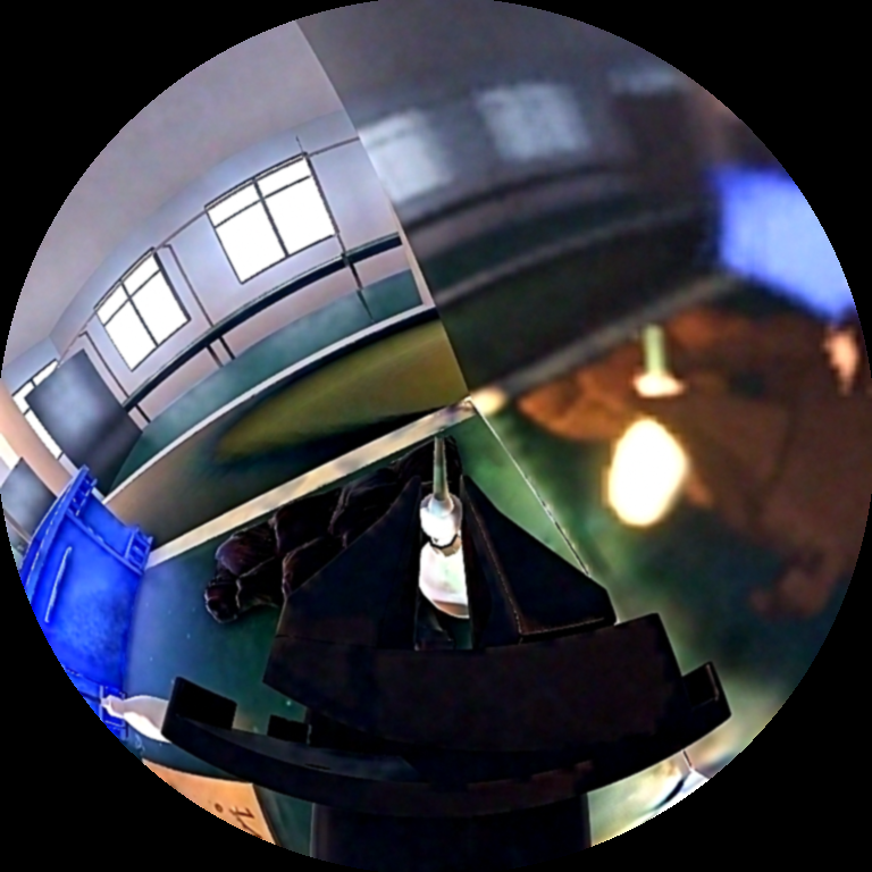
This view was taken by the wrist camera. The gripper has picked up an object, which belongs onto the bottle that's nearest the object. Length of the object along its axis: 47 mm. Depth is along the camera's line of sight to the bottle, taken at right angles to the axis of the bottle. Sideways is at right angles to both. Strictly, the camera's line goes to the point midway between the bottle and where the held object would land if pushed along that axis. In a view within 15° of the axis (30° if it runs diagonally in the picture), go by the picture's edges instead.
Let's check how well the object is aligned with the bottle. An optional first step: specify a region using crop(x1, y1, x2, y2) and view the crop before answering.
crop(350, 420, 500, 570)
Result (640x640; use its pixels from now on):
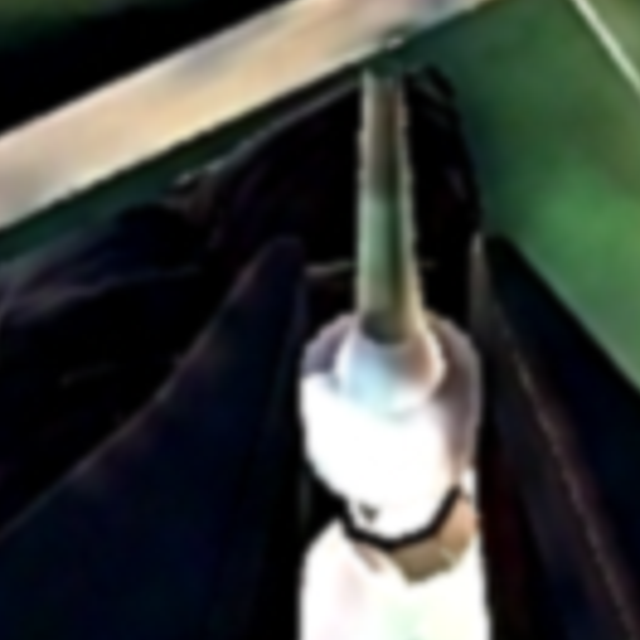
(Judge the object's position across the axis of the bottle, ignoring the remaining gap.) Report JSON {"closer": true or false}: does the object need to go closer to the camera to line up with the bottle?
{"closer": true}
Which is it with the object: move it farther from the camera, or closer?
Move it closer to the camera, 4.3 mm.
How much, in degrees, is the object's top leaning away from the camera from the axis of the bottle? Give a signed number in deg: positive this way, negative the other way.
-6.5
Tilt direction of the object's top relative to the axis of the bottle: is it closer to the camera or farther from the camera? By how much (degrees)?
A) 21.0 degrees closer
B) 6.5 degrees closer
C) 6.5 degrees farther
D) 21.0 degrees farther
B
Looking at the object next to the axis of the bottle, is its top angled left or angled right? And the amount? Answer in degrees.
Right, 13.1 degrees
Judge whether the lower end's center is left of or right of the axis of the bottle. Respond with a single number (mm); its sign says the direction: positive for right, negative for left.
2.3
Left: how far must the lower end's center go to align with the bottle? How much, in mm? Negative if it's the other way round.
2.3
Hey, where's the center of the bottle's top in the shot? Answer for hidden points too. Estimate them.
[396, 492]
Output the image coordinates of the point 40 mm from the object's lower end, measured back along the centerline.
[383, 136]
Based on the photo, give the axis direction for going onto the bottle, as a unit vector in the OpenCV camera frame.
[0.28, 0.70, 0.66]
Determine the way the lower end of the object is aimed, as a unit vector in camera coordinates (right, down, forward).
[0.03, 0.72, 0.69]
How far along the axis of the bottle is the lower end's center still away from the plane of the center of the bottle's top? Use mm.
2.3 mm
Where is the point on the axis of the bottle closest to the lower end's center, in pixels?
[389, 480]
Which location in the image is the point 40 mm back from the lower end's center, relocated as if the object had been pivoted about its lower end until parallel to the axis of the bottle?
[238, 150]
